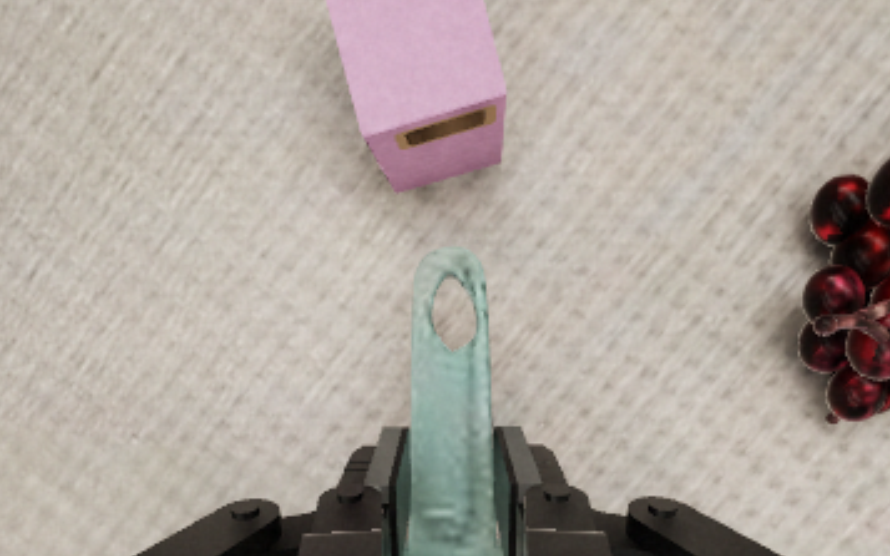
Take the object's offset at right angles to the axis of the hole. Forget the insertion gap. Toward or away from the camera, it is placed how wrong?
Too much toward the camera

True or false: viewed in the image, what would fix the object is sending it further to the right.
True

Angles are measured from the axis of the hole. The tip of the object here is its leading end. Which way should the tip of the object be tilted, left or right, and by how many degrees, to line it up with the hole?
Left, 14.0 degrees

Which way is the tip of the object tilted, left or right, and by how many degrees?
Right, 14.0 degrees
